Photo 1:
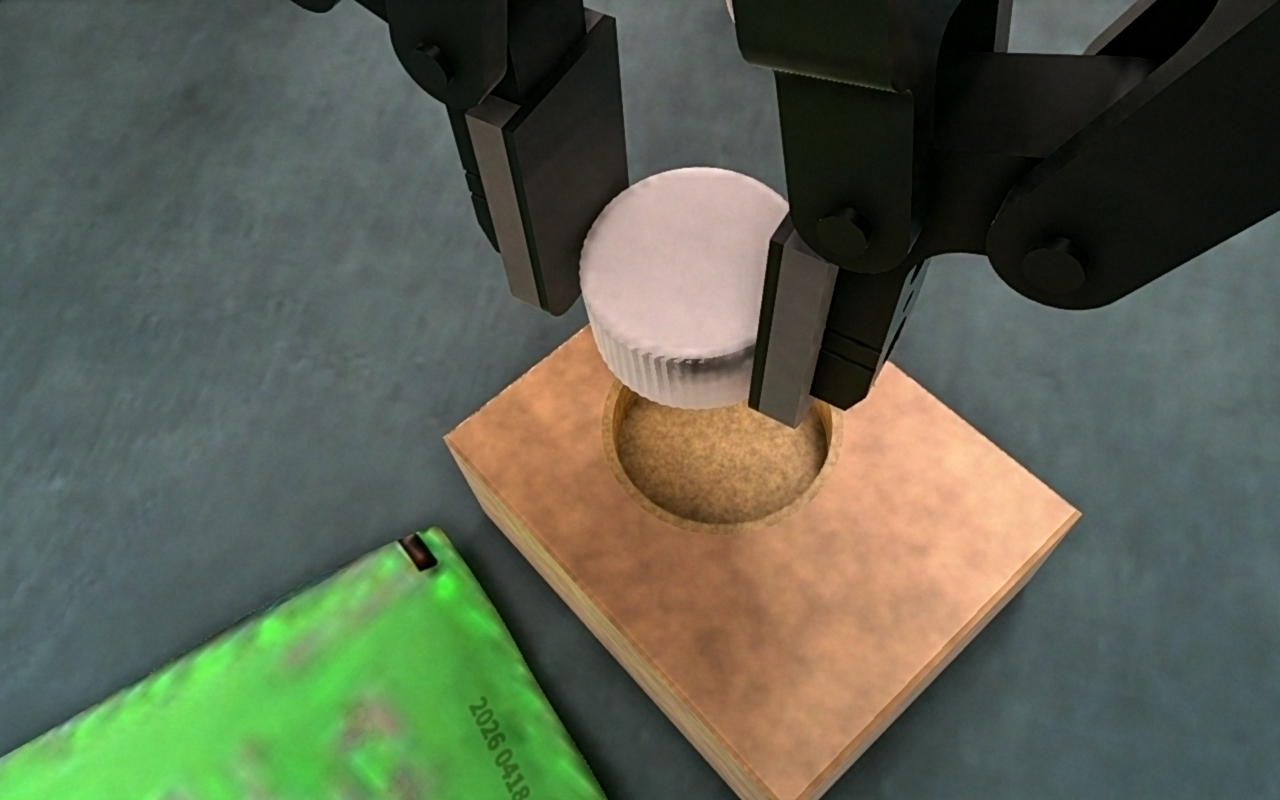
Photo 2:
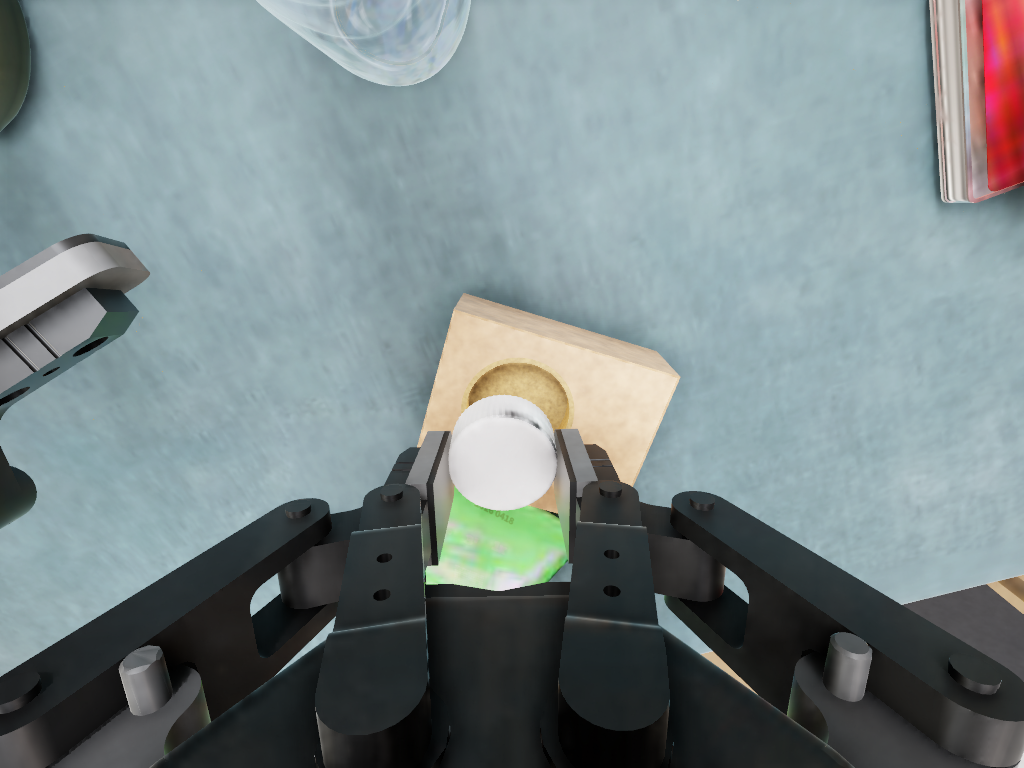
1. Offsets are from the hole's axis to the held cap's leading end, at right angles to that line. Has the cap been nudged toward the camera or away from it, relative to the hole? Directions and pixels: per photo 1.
Away from it

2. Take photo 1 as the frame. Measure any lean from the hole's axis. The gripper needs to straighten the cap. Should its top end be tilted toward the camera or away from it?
away

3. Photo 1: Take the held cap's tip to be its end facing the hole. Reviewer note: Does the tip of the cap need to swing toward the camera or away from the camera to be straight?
The tip needs to swing 3° toward the camera.

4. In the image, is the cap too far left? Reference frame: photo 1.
Yes

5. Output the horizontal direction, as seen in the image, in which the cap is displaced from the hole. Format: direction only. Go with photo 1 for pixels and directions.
left
